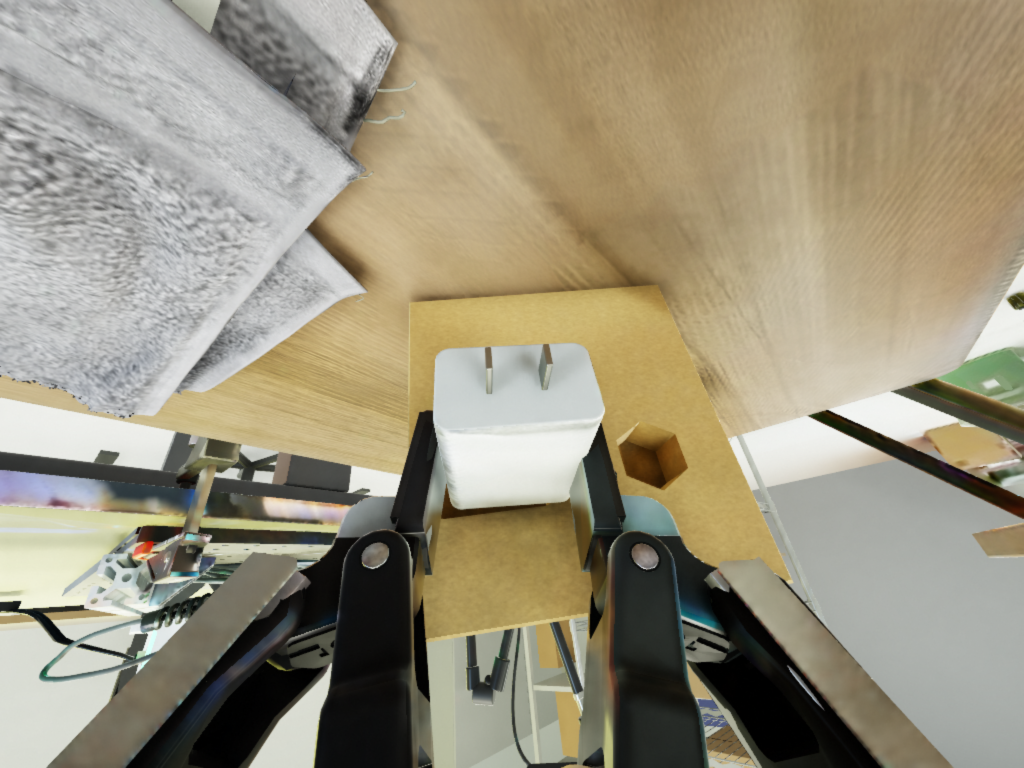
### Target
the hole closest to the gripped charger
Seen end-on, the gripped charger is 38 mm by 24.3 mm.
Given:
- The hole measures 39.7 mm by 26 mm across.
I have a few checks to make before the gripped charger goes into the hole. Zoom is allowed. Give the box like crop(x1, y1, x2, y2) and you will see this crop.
crop(360, 310, 600, 550)
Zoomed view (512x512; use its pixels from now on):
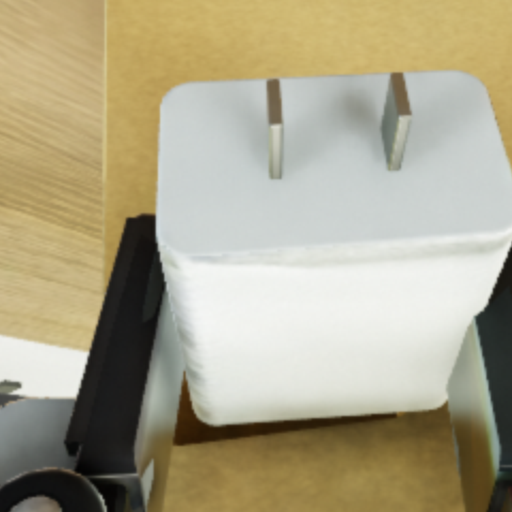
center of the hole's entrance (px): [279, 348]
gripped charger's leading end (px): [317, 343]
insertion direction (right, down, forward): [-0.04, 0.51, 0.86]
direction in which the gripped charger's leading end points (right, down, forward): [-0.03, 0.61, 0.79]
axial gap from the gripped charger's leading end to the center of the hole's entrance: 5 mm
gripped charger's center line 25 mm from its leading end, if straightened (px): [323, 283]
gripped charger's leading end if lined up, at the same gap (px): [279, 339]
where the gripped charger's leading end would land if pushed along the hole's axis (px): [316, 351]
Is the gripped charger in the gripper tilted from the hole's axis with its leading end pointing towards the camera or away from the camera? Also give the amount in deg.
6.7 degrees towards
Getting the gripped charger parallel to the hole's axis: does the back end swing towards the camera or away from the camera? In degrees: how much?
6.7 degrees towards
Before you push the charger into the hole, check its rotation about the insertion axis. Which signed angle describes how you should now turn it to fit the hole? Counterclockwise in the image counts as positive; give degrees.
+2.9°
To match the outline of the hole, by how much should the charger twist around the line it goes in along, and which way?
Anticlockwise, 2.9°.
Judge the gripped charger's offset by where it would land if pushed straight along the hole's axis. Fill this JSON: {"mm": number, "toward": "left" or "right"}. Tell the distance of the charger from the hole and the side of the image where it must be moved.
{"mm": 6, "toward": "left"}
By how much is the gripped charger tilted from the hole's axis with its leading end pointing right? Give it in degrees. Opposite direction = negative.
0.3
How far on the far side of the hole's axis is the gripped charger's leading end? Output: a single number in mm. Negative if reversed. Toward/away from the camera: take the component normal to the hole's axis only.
0
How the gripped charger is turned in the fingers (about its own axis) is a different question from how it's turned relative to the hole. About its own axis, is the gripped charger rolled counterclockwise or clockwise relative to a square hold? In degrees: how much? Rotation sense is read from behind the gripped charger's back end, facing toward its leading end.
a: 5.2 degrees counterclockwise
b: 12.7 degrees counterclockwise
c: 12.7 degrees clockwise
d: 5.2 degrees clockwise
a
